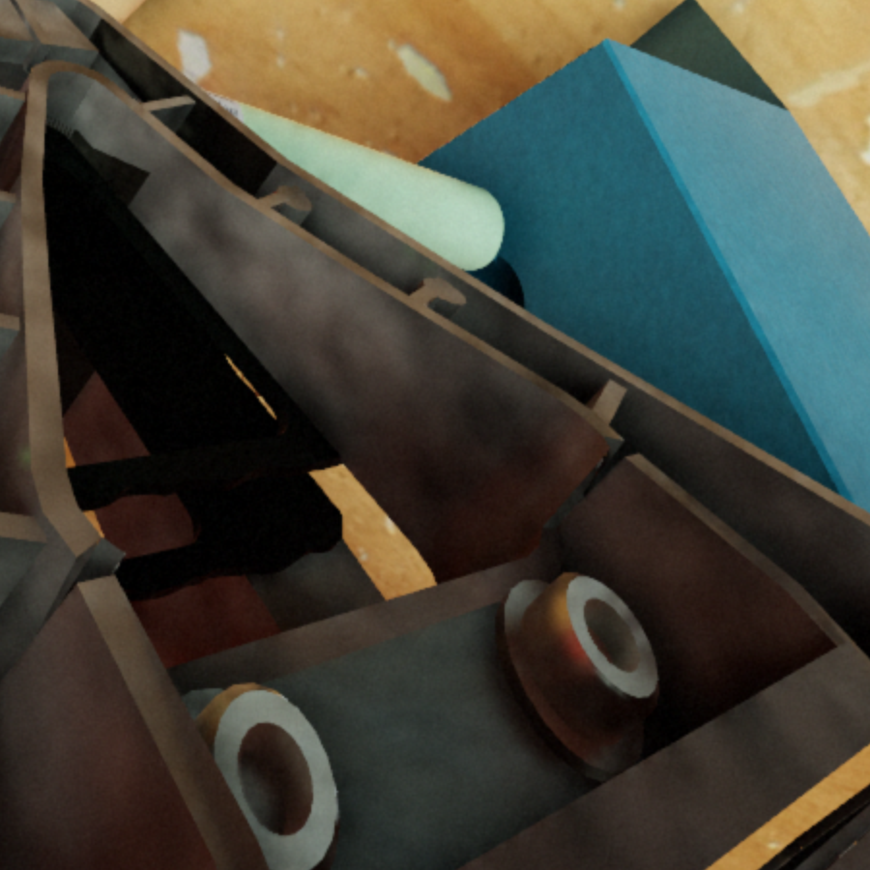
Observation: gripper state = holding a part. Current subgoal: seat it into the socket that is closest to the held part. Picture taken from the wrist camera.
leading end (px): [480, 230]
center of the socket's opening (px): [484, 301]
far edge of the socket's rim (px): [447, 294]
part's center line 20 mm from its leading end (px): [342, 187]
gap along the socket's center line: 2.1 mm
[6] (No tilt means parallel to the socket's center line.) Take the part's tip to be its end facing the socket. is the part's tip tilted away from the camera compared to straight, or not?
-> no
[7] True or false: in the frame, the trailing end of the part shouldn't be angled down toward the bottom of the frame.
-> False
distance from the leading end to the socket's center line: 7.6 mm
